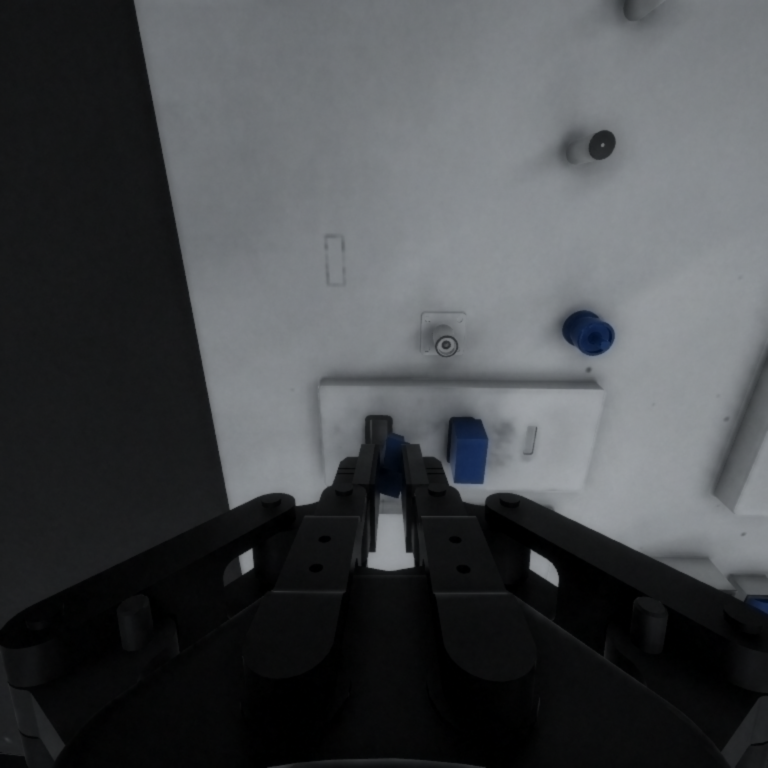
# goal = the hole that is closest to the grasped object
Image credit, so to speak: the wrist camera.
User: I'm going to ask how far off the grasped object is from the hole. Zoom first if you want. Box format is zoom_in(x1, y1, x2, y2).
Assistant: zoom_in(330, 400, 470, 540)
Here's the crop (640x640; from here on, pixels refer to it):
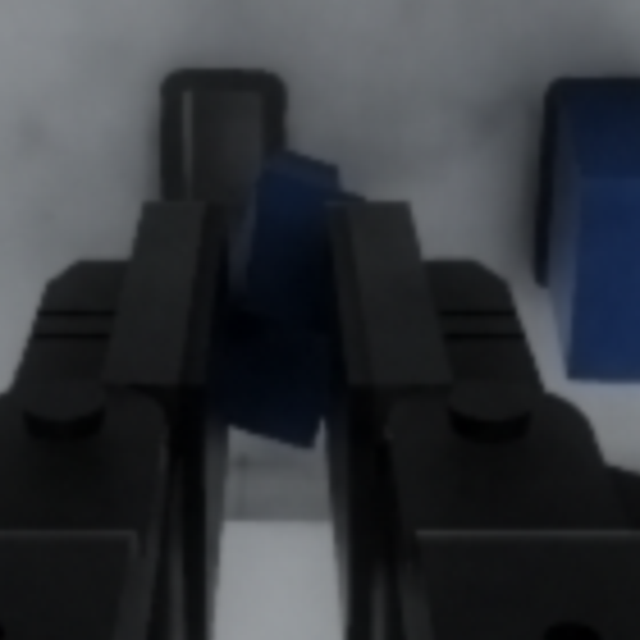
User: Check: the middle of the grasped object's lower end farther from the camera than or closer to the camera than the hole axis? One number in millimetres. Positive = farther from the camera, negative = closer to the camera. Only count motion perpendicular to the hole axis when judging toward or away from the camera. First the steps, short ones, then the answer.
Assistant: Leading end at [275, 244], hole at [223, 180]
Gap along the axis ≈ 7.4 mm
Pushed straight in, it lands at [277, 200]
Its miss has a component of 16.5 px farther from the camera
Scale that way ≈ 9.1 px/mm
Offset = 16.5 / 9.1 = 1.8 mm
So: +1.8
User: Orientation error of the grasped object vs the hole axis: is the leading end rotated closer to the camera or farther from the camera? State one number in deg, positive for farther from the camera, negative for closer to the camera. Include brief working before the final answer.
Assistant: Leading end at [275, 244]
20 mm back along its center line: [275, 341]
If it were straight, that would be at [270, 380]
The difference has a component of 36.7 px closer to the camera
At about 10.15 px/mm, that's 36.7 / 10.15 = 3.6 mm
Its back end leans asin(3.6 / 20) = 10° that way, so its leading end points farther from the camera
So: +10
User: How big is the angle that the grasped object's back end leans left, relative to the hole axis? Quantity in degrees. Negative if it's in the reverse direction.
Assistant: -1
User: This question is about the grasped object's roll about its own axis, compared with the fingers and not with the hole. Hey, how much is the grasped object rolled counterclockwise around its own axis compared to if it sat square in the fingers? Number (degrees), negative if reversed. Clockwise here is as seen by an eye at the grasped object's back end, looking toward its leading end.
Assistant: -18
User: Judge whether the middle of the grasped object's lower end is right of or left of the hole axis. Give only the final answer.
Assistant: Right
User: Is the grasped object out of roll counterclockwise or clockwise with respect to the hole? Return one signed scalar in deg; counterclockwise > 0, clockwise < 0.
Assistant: -17
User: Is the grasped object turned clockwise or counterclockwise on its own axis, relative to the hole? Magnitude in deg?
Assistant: Clockwise, 17°
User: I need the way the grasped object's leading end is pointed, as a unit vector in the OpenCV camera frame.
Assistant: [0.01, -0.23, 0.97]
